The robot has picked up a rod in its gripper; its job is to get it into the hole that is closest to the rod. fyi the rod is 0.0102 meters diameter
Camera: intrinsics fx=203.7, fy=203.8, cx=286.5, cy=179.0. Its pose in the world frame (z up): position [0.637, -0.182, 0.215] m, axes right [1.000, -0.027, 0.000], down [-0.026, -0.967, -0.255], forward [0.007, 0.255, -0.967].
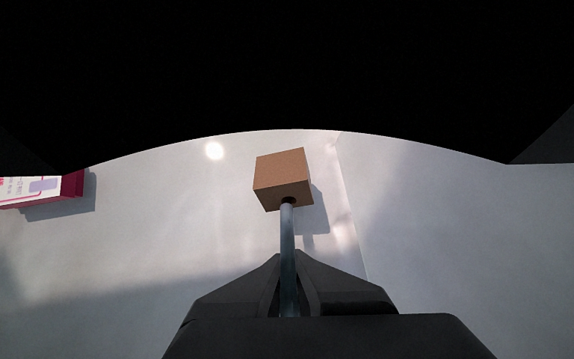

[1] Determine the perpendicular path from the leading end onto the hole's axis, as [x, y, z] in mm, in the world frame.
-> [1.9, 2.5, 4.6]

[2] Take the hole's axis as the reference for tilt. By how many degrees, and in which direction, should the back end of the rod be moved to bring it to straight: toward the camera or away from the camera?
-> 2°, away from the camera

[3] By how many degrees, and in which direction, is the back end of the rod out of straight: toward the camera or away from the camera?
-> 2°, toward the camera

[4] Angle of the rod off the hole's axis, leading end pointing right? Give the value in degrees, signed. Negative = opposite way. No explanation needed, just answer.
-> 0

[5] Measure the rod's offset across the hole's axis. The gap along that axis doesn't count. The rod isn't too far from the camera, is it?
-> Yes, it is.

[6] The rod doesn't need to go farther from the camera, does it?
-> No, it doesn't.

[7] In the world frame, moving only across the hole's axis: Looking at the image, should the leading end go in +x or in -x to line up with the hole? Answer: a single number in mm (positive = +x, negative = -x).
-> 1.9

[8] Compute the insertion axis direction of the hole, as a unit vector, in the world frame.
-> [0.00, 0.88, -0.48]

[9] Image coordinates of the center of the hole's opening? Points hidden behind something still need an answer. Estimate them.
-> [288, 201]

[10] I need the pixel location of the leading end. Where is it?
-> [286, 206]

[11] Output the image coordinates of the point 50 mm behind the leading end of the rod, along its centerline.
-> [288, 271]

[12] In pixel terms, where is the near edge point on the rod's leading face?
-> [286, 202]

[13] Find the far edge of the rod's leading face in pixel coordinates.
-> [286, 210]

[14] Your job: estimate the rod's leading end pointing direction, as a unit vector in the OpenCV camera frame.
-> [-0.02, -0.71, 0.71]

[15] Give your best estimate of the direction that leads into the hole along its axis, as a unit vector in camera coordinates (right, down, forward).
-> [-0.02, -0.73, 0.69]

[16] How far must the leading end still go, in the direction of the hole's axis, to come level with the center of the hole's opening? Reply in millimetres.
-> 1.2 mm

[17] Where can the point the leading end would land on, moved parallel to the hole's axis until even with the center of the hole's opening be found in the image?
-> [286, 205]
